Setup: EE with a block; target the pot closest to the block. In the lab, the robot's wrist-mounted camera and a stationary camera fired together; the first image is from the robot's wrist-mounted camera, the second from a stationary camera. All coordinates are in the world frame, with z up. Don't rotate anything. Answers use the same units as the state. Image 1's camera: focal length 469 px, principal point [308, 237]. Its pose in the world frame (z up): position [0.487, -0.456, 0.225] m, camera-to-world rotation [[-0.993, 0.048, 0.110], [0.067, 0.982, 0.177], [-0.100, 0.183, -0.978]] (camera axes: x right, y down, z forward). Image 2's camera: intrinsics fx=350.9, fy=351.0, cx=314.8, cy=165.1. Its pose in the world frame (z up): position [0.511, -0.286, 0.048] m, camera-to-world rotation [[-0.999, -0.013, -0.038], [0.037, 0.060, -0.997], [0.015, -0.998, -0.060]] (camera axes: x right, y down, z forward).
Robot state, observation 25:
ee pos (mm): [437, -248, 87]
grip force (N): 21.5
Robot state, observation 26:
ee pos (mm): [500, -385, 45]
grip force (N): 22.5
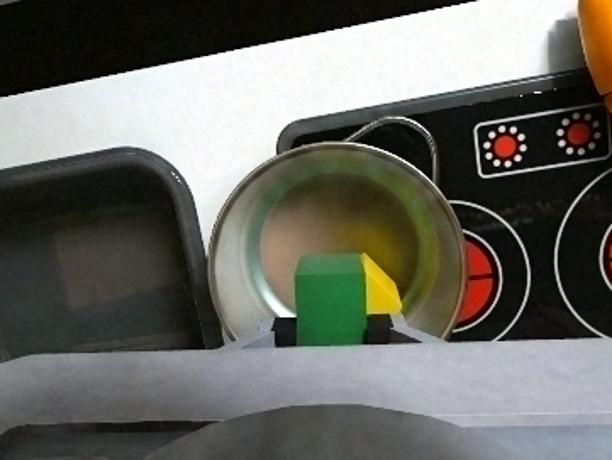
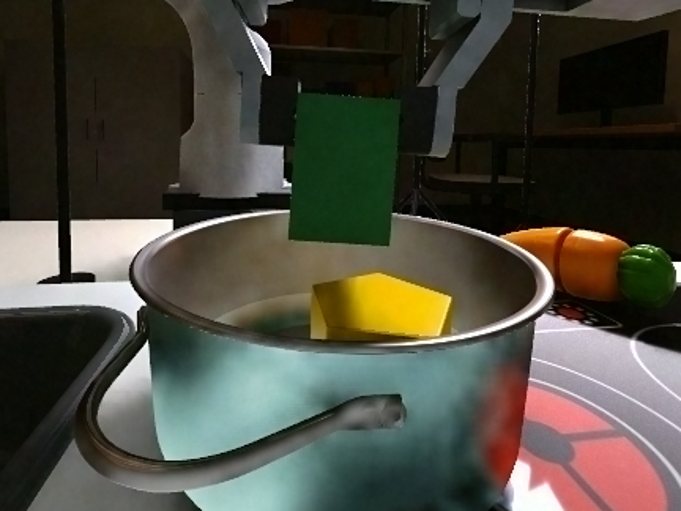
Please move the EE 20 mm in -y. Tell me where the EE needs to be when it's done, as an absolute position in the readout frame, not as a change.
[500, -405, 45]
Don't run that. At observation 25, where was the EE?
[437, -248, 87]
